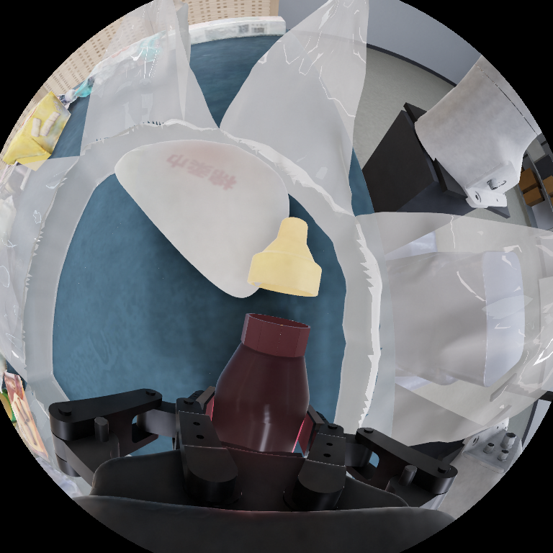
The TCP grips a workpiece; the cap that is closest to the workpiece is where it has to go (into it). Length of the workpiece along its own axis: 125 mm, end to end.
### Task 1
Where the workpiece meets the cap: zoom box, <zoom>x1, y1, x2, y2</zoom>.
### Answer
<zoom>140, 250, 380, 490</zoom>
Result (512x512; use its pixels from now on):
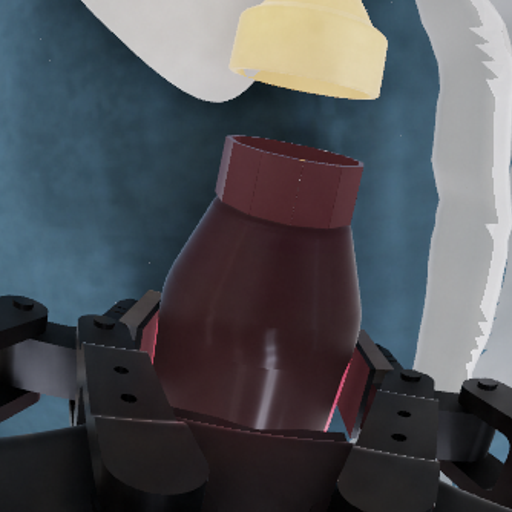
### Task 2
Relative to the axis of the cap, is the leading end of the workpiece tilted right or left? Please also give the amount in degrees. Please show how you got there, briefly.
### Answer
Leading end at [296, 150]
50 mm back along its center line: [259, 317]
If it were straight, that would be at [260, 322]
The difference has a component of 2.1 px left
At about 3.6 px/mm, that's 2.1 / 3.6 = 0.6 mm
Its tail end leans asin(0.6 / 50) = 1° that way, so its leading end points right
Answer: right, 1°
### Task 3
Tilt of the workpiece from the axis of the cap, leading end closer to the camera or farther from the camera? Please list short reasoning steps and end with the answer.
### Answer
Leading end at [296, 150]
50 mm back along its center line: [259, 317]
If it were straight, that would be at [260, 322]
The difference has a component of 4.3 px farther from the camera
At about 1.44 px/mm, that's 4.3 / 1.44 = 3.0 mm
Its tail end leans asin(3.0 / 50) = 3° that way, so its leading end points closer to the camera
Answer: closer
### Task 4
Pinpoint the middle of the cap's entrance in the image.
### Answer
[303, 85]
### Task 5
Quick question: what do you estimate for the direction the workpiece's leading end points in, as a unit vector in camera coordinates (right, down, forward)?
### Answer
[0.21, -0.97, 0.10]
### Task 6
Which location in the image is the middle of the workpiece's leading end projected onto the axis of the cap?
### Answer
[290, 147]
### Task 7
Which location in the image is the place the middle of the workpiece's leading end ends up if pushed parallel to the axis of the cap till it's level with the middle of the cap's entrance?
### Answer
[309, 83]
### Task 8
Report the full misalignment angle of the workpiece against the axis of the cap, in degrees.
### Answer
4°
